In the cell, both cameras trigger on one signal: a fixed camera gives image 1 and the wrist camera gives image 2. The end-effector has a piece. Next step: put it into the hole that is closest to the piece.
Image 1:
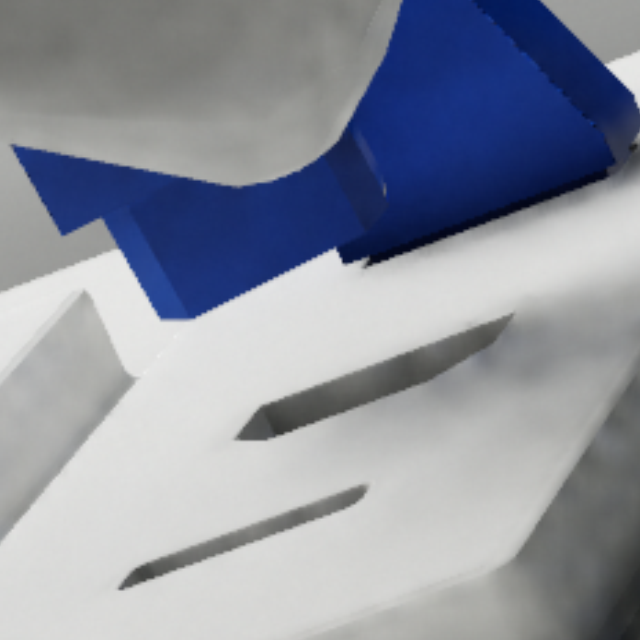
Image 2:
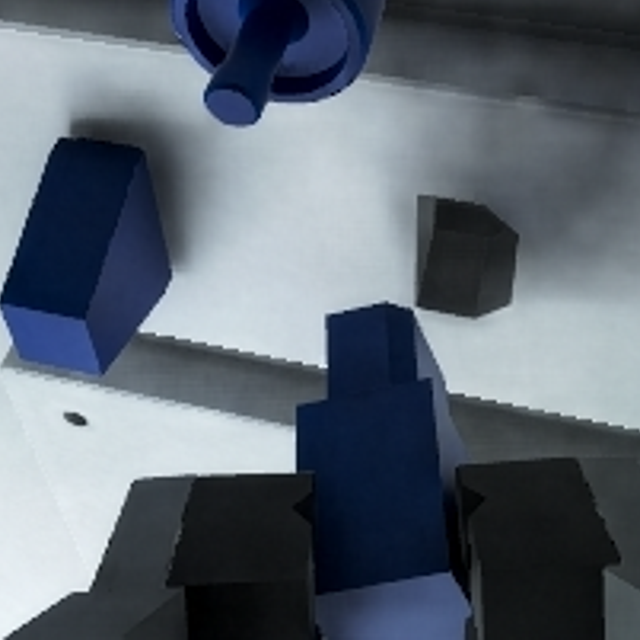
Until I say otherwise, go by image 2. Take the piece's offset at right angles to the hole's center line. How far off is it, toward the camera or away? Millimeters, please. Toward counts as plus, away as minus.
-5.2 mm
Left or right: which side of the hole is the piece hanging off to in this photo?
left
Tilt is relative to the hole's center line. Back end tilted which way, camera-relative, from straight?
Toward the camera.
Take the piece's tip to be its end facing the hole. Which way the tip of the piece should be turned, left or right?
It should be turned to the right.
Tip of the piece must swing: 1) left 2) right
2
